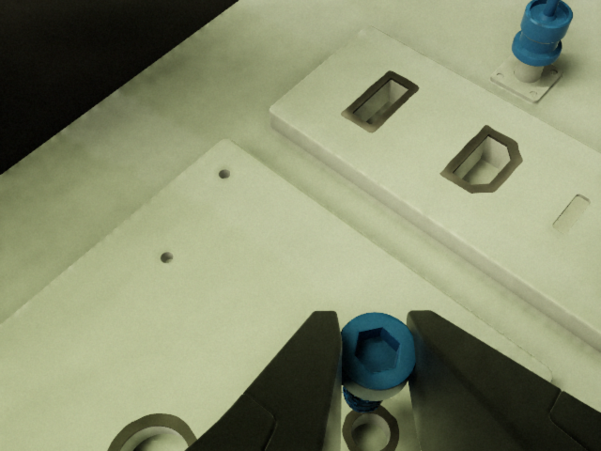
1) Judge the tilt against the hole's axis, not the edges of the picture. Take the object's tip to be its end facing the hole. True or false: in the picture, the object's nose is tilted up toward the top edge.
True
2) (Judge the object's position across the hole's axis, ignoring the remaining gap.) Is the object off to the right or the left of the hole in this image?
The left
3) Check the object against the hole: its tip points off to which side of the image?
Left
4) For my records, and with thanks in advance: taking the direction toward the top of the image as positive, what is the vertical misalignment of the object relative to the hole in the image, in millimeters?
+3.0 mm
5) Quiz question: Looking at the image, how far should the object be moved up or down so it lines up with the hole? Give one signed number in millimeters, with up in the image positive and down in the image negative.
-3.0 mm
